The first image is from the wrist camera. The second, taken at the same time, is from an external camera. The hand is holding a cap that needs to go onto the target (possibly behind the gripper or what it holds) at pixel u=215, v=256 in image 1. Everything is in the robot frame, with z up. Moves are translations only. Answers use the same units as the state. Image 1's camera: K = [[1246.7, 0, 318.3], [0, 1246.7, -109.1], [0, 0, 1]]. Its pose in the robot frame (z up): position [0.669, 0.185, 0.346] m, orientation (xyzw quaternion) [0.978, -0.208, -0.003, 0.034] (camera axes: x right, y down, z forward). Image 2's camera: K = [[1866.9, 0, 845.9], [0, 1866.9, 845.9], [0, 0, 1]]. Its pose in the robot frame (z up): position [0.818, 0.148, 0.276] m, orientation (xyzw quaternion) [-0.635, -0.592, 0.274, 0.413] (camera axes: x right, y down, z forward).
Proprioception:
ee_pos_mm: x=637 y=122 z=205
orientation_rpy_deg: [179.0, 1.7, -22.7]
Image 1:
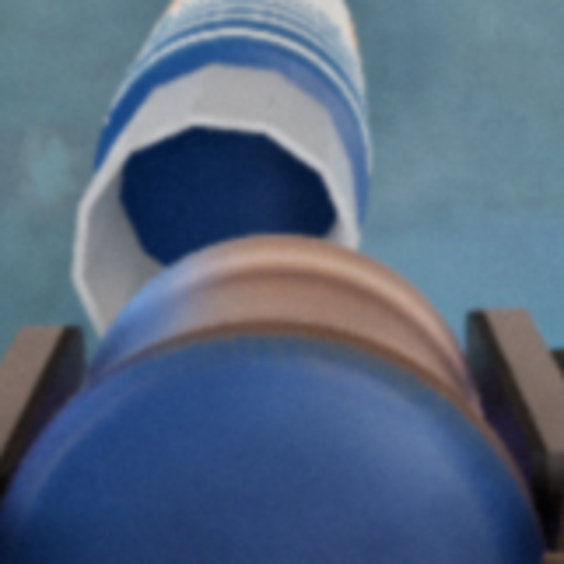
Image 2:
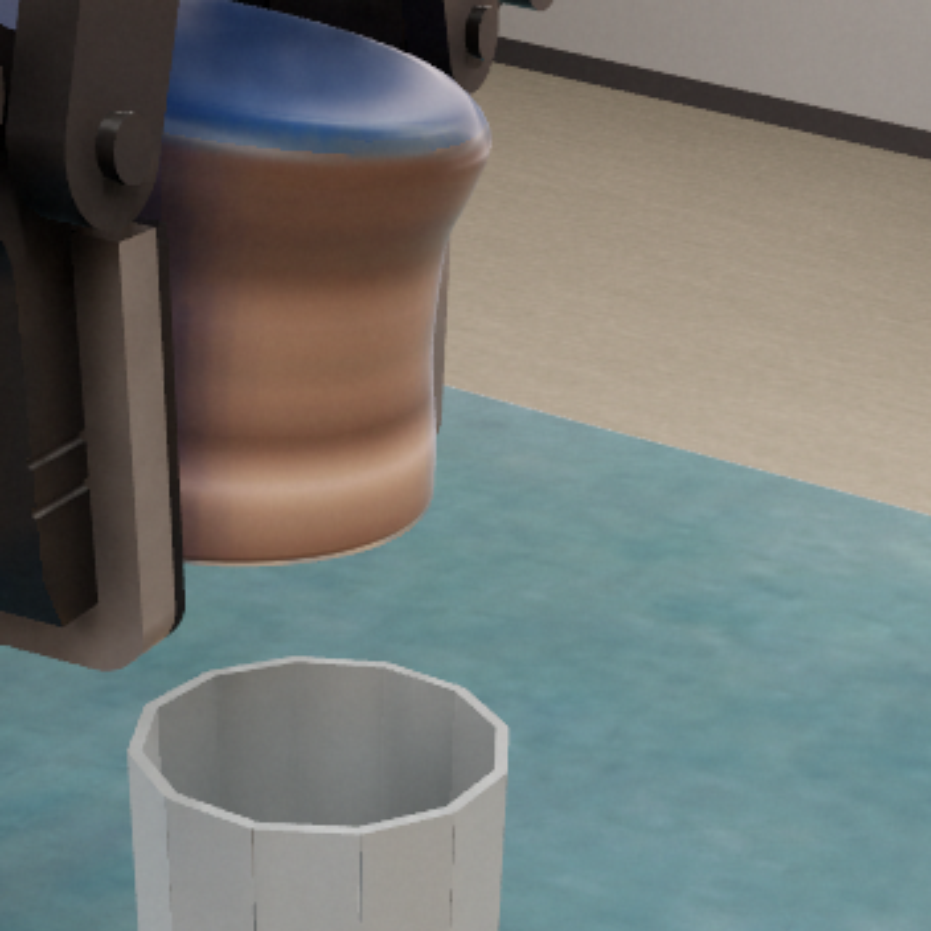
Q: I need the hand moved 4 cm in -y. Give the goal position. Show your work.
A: Now at x=637 y=122 z=205
Move by x=0 y=-40 z=0
x: 637 + 0 = 637
y: 122 - 40 = 82
z: 205 + 0 = 205
Final answer: x=637 y=82 z=205
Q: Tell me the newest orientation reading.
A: [179.0, 1.7, -22.7]
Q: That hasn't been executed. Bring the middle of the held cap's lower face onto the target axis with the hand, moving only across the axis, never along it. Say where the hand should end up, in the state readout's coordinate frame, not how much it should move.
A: x=632 y=135 z=205
